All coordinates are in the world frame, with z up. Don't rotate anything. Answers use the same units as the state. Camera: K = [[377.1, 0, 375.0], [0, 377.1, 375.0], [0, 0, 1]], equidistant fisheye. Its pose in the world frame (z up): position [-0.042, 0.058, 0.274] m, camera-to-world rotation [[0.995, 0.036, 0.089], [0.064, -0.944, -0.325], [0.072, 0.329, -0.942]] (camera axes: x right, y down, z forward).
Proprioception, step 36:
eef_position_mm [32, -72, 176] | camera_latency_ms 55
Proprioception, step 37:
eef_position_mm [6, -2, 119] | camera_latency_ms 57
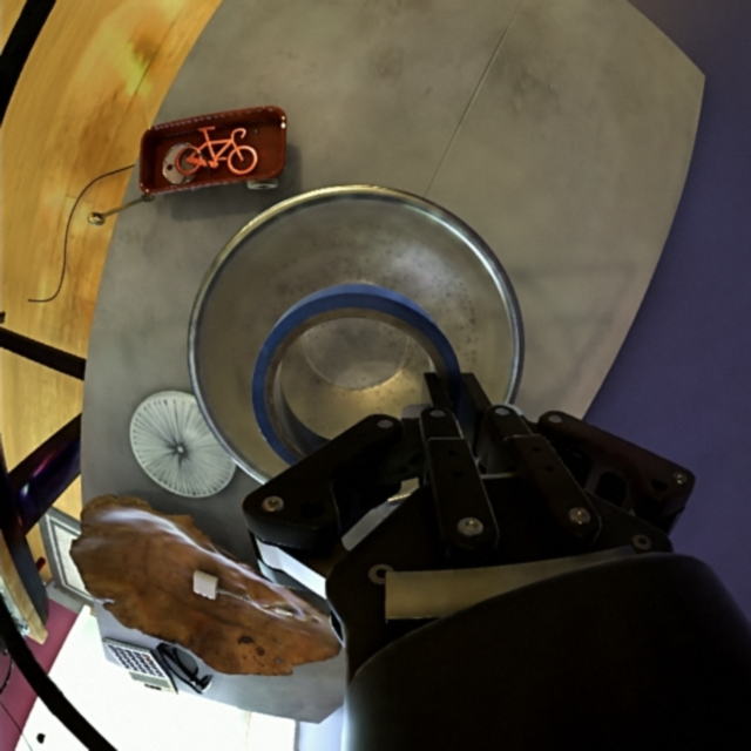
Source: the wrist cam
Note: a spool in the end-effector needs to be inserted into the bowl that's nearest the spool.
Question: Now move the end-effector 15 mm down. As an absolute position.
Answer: [6, -2, 104]

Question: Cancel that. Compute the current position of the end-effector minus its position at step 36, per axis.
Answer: [-26, 70, -57]

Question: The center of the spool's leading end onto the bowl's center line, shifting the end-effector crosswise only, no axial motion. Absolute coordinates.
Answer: [8, -4, 119]

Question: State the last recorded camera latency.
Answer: 57 ms
